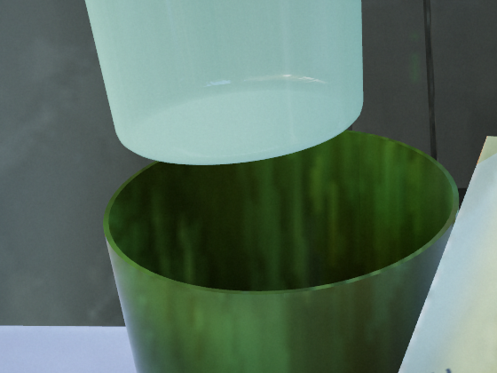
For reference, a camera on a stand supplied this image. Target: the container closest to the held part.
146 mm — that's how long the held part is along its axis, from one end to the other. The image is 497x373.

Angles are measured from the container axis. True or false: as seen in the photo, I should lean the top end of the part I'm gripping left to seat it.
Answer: False
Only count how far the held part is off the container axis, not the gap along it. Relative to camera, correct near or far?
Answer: Near
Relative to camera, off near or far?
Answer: Far
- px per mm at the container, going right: 4.6
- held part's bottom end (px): (240, 125)
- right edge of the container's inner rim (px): (453, 190)
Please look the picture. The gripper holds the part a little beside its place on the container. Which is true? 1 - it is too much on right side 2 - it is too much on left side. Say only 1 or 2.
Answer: 2
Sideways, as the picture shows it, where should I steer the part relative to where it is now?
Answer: Further right
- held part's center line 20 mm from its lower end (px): (229, 36)
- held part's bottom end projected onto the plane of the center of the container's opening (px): (248, 202)
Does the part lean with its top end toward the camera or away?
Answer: away
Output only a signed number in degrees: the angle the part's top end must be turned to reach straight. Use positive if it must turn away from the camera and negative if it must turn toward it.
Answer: -7
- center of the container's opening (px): (280, 205)
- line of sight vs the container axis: 63°
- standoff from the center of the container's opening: 18.7 mm
